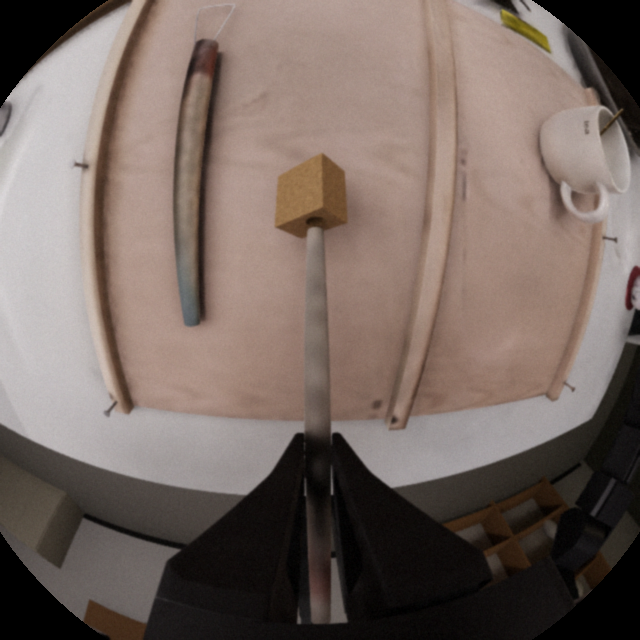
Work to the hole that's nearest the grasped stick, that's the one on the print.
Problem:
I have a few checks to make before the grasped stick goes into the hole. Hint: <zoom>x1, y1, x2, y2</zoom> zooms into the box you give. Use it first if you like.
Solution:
<zoom>250, 200, 360, 310</zoom>
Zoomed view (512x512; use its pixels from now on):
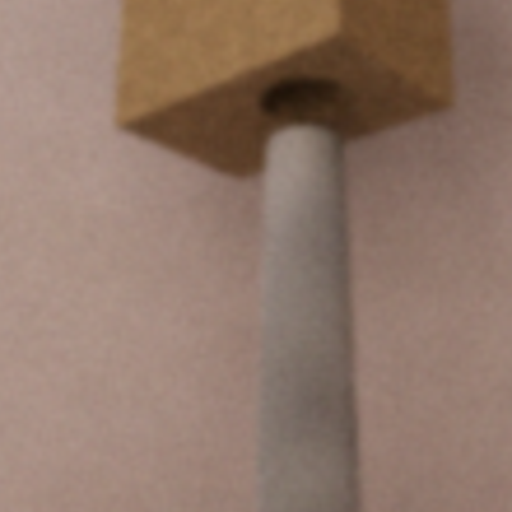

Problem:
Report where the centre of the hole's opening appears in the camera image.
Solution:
[307, 100]

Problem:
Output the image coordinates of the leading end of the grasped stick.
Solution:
[305, 146]

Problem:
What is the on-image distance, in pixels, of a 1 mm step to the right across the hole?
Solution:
9.9

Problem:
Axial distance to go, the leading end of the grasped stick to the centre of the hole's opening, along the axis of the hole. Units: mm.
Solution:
3.3 mm

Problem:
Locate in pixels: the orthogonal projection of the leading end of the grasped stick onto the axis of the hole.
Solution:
[307, 129]

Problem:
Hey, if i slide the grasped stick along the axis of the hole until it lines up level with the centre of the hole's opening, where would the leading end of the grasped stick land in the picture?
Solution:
[305, 118]

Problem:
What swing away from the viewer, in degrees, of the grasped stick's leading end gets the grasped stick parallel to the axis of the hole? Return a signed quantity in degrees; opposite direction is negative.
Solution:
-8.0

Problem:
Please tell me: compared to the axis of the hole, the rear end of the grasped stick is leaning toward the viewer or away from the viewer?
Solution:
toward

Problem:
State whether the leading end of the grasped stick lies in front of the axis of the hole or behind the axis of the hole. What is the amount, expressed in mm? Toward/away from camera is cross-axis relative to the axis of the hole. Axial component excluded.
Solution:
behind, 4.1 mm
